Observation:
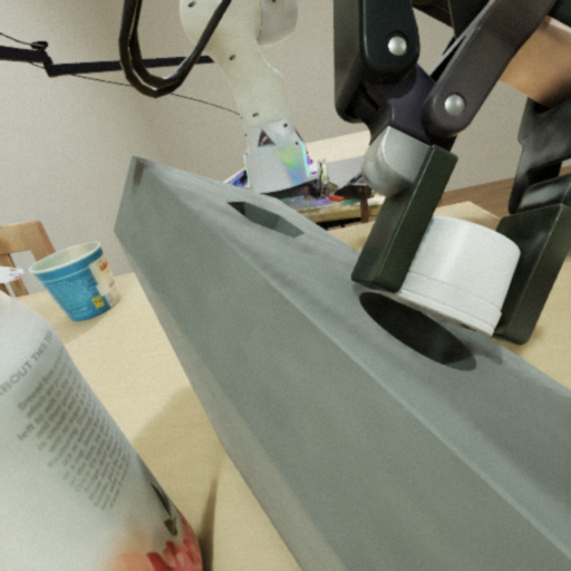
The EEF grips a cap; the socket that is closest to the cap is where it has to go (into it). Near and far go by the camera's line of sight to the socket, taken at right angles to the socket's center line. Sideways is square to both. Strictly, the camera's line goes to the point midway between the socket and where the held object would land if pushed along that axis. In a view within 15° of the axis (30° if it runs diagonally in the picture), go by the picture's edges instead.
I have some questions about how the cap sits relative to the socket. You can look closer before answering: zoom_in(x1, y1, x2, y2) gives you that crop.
zoom_in(260, 200, 500, 440)
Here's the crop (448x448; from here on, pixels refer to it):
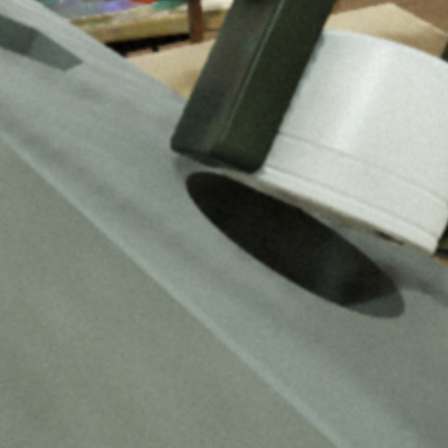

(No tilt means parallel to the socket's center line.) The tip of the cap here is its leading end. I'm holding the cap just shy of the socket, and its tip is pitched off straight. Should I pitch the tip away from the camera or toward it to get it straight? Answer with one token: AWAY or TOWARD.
AWAY

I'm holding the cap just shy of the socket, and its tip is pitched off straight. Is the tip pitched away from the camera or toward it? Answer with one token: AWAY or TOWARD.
TOWARD

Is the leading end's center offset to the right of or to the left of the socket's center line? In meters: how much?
0.0005 m right

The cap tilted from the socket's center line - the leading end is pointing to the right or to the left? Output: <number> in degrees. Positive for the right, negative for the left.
10

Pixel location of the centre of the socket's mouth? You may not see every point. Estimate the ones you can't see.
(290, 235)

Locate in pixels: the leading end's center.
(313, 208)

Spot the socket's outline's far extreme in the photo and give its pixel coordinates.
(307, 212)

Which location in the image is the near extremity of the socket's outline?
(268, 267)

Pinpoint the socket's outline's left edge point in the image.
(191, 173)

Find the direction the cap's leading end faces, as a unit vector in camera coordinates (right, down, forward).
[-0.39, 0.92, 0.04]

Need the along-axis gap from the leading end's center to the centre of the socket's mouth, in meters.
0.0055

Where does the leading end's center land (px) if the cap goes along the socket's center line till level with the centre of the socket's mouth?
(293, 237)
